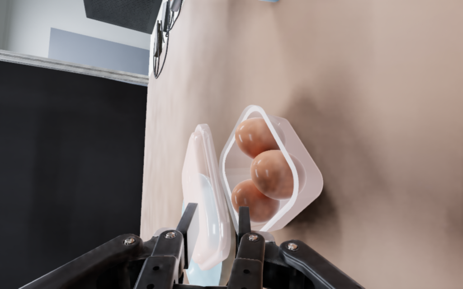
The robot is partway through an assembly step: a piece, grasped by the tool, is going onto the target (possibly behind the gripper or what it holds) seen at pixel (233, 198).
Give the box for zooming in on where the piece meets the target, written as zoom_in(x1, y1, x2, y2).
zoom_in(60, 69, 280, 289)
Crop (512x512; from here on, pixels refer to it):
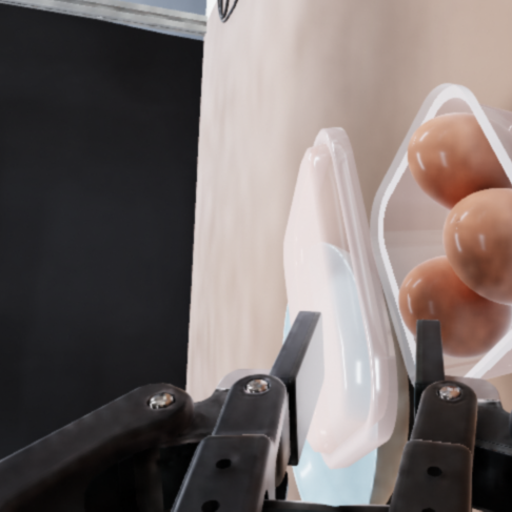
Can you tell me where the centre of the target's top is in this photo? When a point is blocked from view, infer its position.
[403, 300]
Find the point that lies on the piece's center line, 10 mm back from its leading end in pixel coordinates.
[311, 302]
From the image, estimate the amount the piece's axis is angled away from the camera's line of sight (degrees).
77 degrees
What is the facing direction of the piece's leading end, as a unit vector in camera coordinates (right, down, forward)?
[0.94, -0.03, 0.34]
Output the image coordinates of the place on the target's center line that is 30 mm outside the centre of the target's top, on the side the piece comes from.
[329, 304]
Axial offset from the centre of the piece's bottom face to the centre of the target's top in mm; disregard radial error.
26.4 mm
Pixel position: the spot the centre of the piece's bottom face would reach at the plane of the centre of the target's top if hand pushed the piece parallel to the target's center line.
[403, 296]
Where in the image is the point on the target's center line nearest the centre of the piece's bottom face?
[339, 304]
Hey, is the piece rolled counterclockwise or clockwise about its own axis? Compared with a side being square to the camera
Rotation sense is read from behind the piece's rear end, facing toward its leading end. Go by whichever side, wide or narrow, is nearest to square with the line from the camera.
counterclockwise
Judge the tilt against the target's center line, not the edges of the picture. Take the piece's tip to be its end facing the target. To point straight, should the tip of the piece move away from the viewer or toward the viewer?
away
